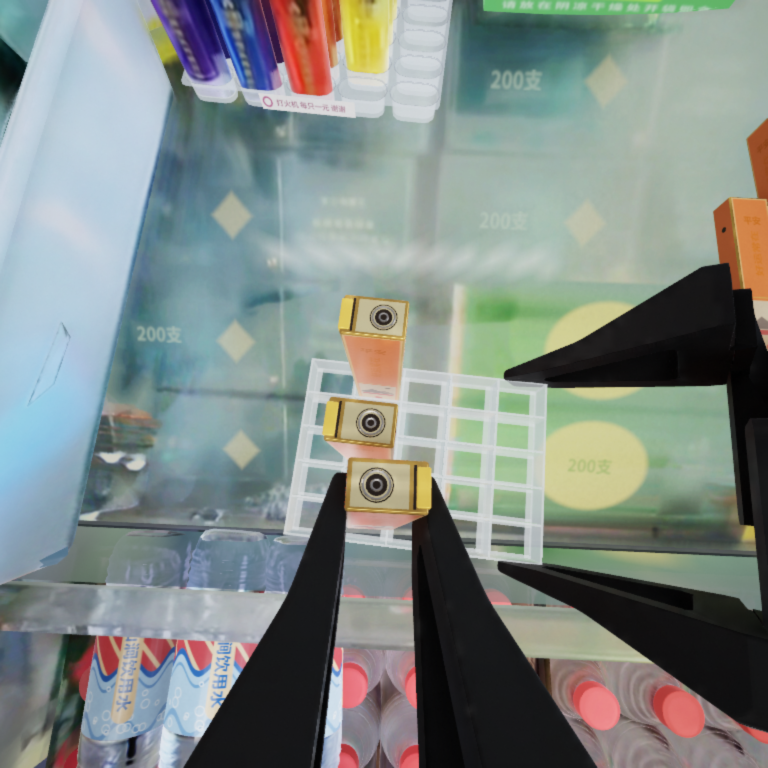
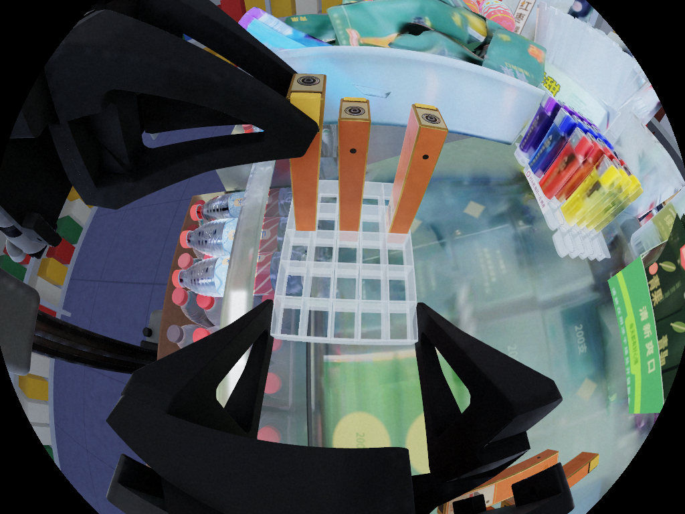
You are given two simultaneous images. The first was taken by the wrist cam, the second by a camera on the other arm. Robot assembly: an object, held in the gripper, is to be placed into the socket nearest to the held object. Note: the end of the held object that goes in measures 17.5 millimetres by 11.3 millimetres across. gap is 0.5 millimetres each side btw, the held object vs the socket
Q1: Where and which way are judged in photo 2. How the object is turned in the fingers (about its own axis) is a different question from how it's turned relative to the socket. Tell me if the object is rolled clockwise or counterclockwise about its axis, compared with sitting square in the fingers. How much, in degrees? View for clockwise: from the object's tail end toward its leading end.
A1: 1 degree clockwise
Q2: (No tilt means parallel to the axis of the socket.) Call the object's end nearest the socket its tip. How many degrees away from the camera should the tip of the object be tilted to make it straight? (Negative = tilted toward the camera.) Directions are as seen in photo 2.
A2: -6°
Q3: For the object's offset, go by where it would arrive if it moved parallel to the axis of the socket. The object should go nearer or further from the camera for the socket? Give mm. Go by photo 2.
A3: Further, 3.6 mm.
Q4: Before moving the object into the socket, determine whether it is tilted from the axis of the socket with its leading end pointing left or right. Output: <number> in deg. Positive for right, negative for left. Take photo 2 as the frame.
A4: -5
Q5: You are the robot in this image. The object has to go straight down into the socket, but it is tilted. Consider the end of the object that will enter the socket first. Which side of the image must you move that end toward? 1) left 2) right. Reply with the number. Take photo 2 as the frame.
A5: 2
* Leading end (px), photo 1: [370, 513]
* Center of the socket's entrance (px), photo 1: [362, 523]
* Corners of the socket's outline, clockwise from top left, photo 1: [340, 502], [388, 508], [384, 544], [336, 538]
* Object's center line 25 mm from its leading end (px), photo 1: [373, 508]
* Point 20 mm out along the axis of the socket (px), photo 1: [359, 527]
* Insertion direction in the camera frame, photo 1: [0.01, 0.24, 0.97]
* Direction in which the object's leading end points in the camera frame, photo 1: [-0.07, 0.35, 0.94]
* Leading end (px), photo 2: [306, 217]
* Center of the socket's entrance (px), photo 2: [300, 215]
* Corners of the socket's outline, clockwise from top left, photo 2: [292, 203], [313, 203], [310, 229], [287, 228]
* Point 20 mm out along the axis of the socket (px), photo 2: [295, 192]
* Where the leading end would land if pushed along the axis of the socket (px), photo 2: [306, 219]
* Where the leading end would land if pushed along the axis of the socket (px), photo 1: [370, 513]
